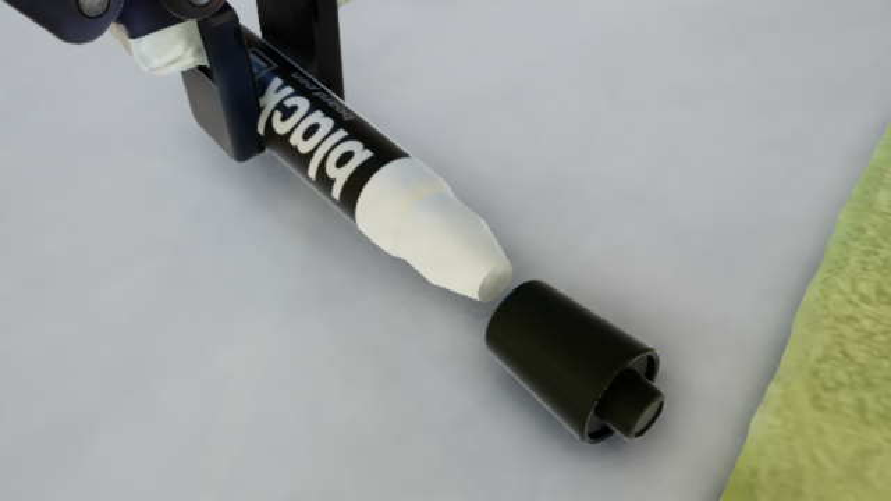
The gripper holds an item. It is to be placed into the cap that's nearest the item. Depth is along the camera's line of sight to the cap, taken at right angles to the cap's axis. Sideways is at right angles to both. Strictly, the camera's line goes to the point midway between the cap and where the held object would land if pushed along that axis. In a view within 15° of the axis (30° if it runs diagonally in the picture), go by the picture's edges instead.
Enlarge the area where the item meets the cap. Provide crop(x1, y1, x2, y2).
crop(310, 120, 610, 420)
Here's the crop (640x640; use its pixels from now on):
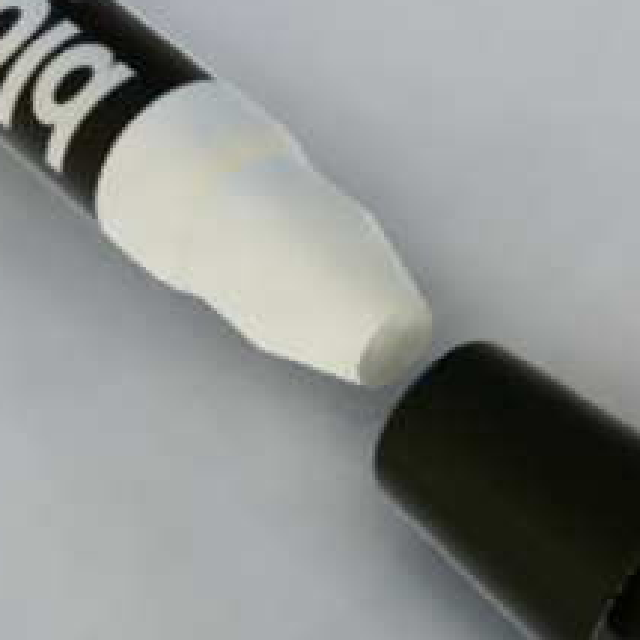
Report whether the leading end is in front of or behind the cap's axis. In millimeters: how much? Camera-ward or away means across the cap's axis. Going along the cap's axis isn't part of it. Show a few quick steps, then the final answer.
Leading end at [395, 346], cap at [443, 421]
Gap along the axis ≈ 5.7 mm
Pushed straight in, it lands at [446, 385]
Its miss has a component of 19.8 px toward the viewer
Scale that way ≈ 5.97 px/mm
Offset = 19.8 / 5.97 = 3.3 mm
Final answer: In front, 3.3 mm
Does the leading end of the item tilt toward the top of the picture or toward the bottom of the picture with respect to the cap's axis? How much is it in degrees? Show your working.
Leading end at [395, 346]
50 mm back along its center line: [38, 53]
If it were straight, that would be at [32, 73]
The difference has a component of 20.0 px toward the top of the picture
At about 10.49 px/mm, that's 20.0 / 10.49 = 1.9 mm
Its tail end leans asin(1.9 / 50) = 2° that way, so its leading end points toward the bottom of the picture
Final answer: Down, 2°
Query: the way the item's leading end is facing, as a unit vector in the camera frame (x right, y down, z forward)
[0.64, 0.54, -0.54]
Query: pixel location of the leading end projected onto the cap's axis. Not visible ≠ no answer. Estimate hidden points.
[393, 382]
